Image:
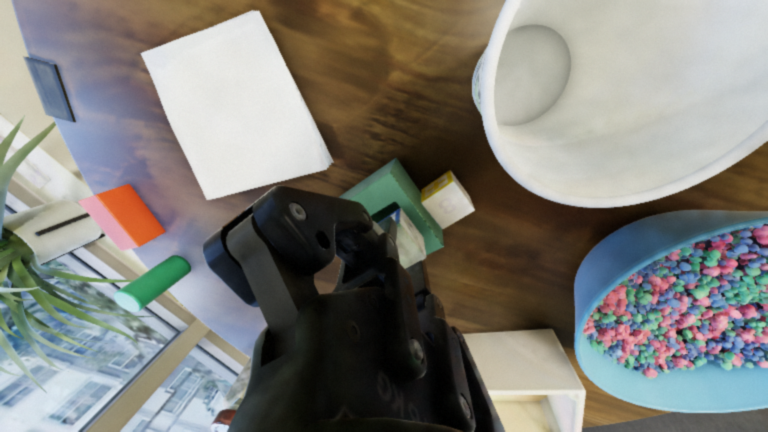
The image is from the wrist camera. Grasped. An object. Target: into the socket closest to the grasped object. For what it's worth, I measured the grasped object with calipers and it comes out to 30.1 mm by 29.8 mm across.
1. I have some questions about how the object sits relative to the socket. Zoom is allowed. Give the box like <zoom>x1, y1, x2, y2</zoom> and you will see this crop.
<zoom>340, 140, 500, 300</zoom>
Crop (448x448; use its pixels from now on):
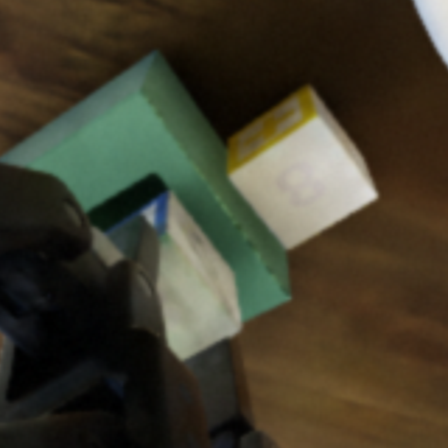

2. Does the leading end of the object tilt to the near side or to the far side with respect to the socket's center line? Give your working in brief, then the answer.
Leading end at [157, 260]
10 mm back along its center line: [156, 276]
If it were straight, that would be at [153, 280]
The difference has a component of 4.3 px to the near side
At about 3.26 px/mm, that's 4.3 / 3.26 = 1.3 mm
Its back end leans asin(1.3 / 10) = 7° that way, so its leading end points to the far side
Final answer: Far side

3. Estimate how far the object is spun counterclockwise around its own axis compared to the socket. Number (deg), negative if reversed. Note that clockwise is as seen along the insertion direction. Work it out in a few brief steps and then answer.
Across its leading end, its midline runs from [114, 288] to [202, 230]
Matched to the socket, that would run from [113, 287] to [203, 232]
So it's rolled about 2° counterclockwise
Final answer: 2

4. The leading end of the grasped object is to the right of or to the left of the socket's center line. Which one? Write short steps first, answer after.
Leading end at [157, 260], socket at [139, 250]
Gap along the axis ≈ 3.2 mm
Pushed straight in, it lands at [159, 254]
Its miss has a component of 19.4 px right
Scale that way ≈ 3.63 px/mm
Offset = 19.4 / 3.63 = 5.3 mm
Final answer: Right

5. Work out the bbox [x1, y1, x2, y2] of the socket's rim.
[52, 169, 228, 322]

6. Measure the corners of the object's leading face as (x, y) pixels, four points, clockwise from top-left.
[81, 247], [169, 187], [234, 273], [146, 327]

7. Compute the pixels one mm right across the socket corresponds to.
3.6

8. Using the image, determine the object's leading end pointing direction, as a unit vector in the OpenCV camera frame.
[0.09, -0.34, 0.94]

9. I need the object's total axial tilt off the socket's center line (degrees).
8

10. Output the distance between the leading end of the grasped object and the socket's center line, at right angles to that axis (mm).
5.3
